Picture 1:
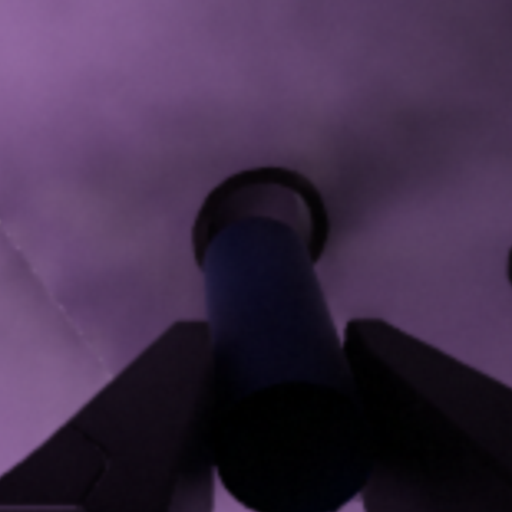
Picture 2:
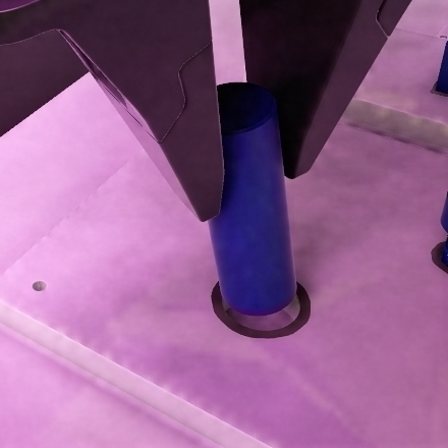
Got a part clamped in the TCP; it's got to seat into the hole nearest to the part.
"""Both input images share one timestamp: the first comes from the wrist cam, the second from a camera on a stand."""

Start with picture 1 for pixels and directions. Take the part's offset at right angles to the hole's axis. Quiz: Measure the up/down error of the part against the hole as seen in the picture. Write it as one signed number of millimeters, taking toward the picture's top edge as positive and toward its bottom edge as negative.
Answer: -2.2 mm

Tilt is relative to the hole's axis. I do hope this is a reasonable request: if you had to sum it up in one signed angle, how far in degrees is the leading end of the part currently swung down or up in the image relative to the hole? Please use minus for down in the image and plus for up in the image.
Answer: -2°

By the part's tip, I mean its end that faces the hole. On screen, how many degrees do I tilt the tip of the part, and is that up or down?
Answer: 2°, up

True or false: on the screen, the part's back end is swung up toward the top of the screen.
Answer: True

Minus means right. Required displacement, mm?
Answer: -2.5 mm

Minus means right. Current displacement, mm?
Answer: 2.5 mm

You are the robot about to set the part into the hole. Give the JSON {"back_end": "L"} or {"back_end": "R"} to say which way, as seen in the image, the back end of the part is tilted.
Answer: {"back_end": "L"}

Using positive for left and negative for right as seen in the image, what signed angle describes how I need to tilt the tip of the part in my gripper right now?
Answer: 10°
